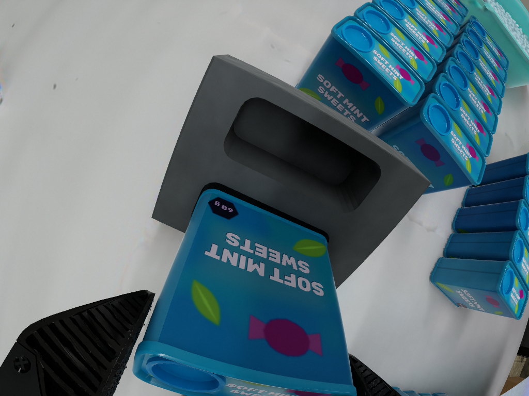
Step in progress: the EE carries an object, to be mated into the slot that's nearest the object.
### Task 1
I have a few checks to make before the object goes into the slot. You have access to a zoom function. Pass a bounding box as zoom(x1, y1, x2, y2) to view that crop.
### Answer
zoom(130, 96, 430, 396)
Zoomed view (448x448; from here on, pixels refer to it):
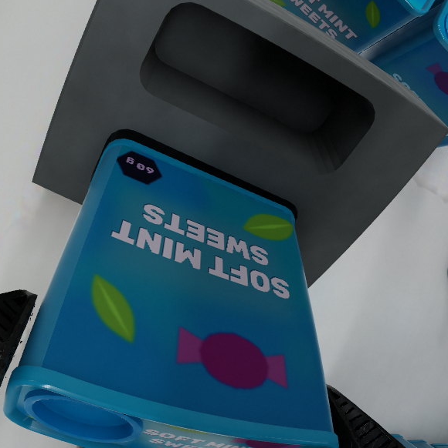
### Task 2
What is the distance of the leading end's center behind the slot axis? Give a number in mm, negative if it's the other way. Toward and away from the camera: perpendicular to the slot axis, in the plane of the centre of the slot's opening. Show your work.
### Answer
Leading end at (193, 207), slot at (195, 201)
Gap along the axis ≈ 1.7 mm
Pushed straight in, it lands at (193, 204)
Its miss has a component of 3.6 px away from the viewer
Scale that way ≈ 1.9 px/mm
Offset = 3.6 / 1.9 = 1.9 mm
Final answer: 1.9
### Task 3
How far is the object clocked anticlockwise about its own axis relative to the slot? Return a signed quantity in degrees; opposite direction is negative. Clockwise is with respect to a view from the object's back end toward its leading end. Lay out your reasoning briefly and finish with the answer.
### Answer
Across its leading end, its midline runs from (97, 166) to (279, 241)
Matched to the slot, that would run from (98, 165) to (278, 242)
So it's rolled about 1° anticlockwise
Final answer: 1
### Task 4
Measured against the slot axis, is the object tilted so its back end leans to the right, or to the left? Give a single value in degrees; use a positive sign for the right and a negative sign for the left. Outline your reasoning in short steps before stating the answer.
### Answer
Leading end at (193, 207)
50 mm back along its center line: (185, 302)
If it were straight, that would be at (184, 302)
The difference has a component of 1.4 px to the right
At about 3.15 px/mm, that's 1.4 / 3.15 = 0.4 mm
Its back end leans asin(0.4 / 50) = 0° that way
Final answer: 0
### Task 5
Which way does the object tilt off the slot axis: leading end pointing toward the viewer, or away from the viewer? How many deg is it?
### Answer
1 degree away
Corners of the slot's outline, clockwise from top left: (115, 121), (306, 209), (259, 263), (85, 190)
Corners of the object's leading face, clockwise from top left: (112, 131), (301, 213), (258, 266), (84, 198)
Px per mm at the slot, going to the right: 2.4
